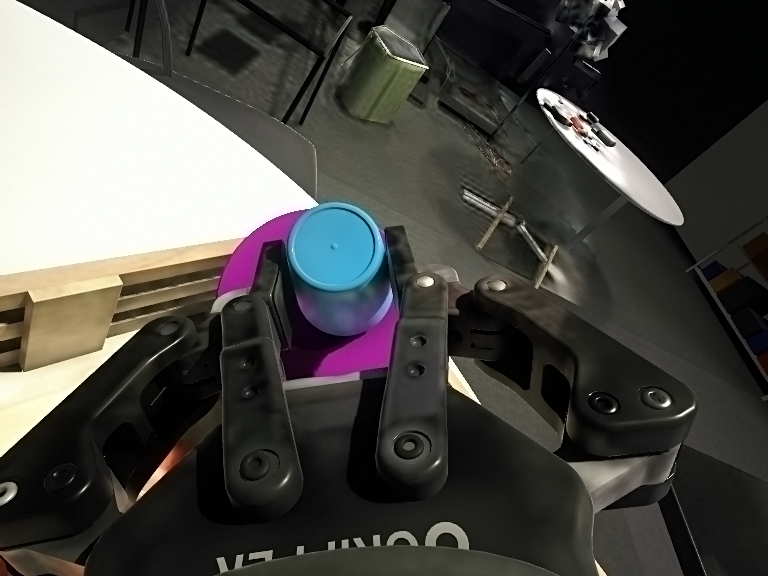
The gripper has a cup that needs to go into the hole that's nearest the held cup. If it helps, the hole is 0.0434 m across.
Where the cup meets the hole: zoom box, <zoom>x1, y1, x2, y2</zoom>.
<zoom>180, 120, 500, 440</zoom>
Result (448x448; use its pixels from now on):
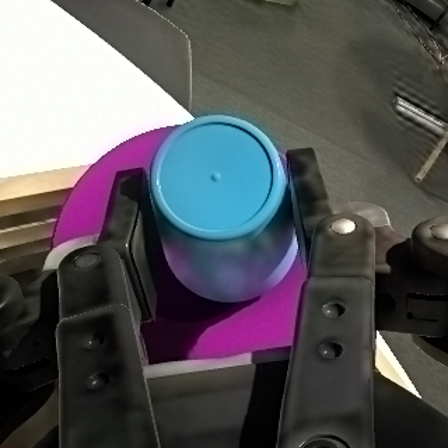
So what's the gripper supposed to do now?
Shift the cup 13.2 mm left. Then guide it straight in.
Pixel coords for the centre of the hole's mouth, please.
[190, 250]
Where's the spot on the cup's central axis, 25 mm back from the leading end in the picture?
[224, 211]
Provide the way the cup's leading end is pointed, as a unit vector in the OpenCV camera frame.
[-0.01, 0.25, 0.97]
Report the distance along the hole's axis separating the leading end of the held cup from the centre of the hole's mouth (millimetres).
3.3
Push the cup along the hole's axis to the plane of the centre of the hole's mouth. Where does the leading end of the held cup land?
[231, 238]
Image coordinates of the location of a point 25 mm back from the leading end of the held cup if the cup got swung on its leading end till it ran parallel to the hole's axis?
[225, 209]
